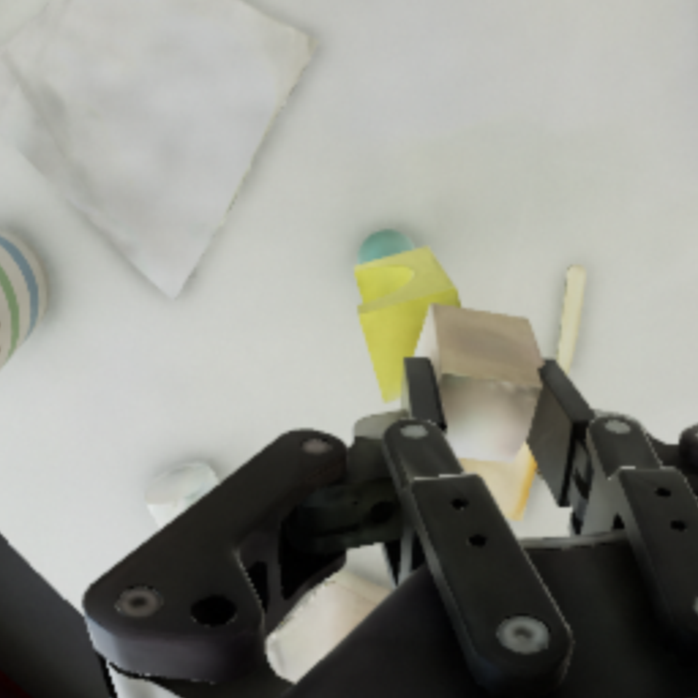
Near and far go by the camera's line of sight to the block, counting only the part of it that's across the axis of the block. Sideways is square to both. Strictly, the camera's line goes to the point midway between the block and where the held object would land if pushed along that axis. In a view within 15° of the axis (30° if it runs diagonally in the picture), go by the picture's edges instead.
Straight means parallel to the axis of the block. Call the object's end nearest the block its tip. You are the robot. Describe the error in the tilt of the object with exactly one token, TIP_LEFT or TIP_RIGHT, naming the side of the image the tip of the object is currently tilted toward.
TIP_RIGHT

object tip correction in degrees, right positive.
-9

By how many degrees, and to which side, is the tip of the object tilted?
9° to the right

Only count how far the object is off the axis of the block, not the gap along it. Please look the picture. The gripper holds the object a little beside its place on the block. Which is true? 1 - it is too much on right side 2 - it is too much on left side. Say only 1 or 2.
1

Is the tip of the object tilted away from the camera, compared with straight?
No

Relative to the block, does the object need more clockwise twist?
No.

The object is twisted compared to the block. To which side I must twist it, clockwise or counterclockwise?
Counterclockwise

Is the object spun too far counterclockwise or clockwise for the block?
Clockwise

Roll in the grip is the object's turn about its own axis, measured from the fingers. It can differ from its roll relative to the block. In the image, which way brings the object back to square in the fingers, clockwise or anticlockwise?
anticlockwise

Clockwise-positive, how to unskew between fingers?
-10°
